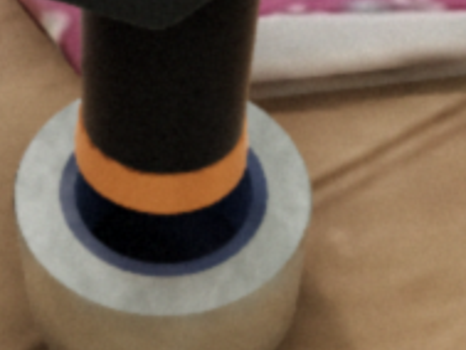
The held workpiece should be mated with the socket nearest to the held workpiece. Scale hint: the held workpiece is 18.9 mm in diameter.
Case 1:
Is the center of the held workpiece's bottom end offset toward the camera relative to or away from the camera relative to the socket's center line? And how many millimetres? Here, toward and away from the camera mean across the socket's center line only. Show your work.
Bottom at [161, 153], socket at [164, 189]
Gap along the axis ≈ 6.6 mm
Pushed straight in, it lands at [161, 188]
Its miss has a component of 1.2 px away from the camera
Scale that way ≈ 6.95 px/mm
Offset = 1.2 / 6.95 = 0.2 mm
Final answer: away, 0.2 mm
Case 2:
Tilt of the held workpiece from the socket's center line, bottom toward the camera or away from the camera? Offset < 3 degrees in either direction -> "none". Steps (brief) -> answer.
If it were straight, the held workpiece would be seen about 38° from end-on
It's seen about 45° from end-on
Its top leans 45 - 38 = 7° away from the camera, so its bottom points toward the camera
Final answer: toward
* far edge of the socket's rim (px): [164, 120]
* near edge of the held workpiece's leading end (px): [162, 216]
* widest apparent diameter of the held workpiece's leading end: 171 px
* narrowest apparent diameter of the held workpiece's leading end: 120 px
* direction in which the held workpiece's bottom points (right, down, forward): [-0.14, 0.64, 0.75]
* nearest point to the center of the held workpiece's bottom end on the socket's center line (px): [164, 154]
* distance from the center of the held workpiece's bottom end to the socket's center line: 0.4 mm
